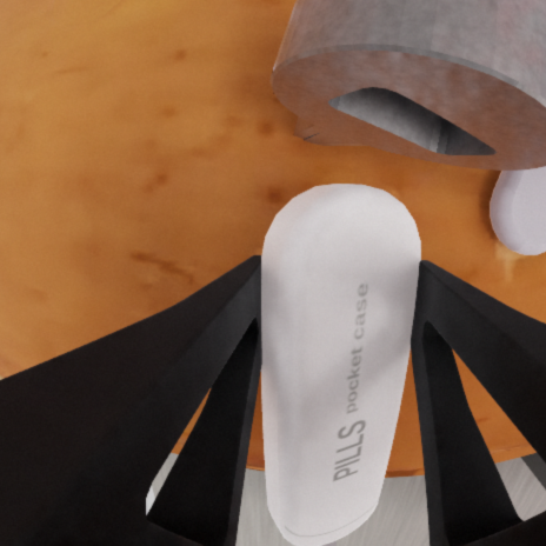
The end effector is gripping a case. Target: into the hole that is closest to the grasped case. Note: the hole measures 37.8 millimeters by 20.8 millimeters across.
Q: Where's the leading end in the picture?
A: (348, 183)
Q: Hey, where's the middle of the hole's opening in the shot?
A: (417, 128)
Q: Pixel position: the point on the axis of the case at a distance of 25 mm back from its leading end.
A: (342, 295)
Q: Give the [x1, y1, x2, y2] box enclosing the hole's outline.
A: [320, 82, 503, 155]
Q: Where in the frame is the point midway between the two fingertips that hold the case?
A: (340, 280)
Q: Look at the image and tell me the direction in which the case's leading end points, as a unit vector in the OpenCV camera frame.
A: [0.05, -1.00, -0.06]
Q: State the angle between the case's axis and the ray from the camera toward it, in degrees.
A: 89
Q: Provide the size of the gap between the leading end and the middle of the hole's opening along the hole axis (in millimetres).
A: 15
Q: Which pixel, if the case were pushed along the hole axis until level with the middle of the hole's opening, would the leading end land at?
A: (364, 118)
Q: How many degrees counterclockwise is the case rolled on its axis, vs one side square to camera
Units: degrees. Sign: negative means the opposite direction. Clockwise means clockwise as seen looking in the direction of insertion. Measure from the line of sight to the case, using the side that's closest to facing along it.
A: -33
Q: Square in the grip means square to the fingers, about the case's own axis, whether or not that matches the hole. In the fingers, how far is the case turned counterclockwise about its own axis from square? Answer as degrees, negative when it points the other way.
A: -29
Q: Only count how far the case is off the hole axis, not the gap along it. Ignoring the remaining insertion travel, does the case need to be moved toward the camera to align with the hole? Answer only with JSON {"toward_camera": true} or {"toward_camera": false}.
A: {"toward_camera": true}
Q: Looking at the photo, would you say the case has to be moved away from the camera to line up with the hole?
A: No
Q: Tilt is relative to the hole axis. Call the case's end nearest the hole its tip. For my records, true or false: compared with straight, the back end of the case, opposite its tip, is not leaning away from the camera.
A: False
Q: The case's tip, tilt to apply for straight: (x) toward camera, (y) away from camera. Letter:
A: y
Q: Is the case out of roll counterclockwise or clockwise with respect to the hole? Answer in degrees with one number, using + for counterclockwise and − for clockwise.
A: -1
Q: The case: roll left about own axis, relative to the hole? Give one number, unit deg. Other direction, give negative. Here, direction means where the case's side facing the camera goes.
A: -1
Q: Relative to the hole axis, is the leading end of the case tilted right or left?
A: left
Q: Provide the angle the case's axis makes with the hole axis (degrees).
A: 12
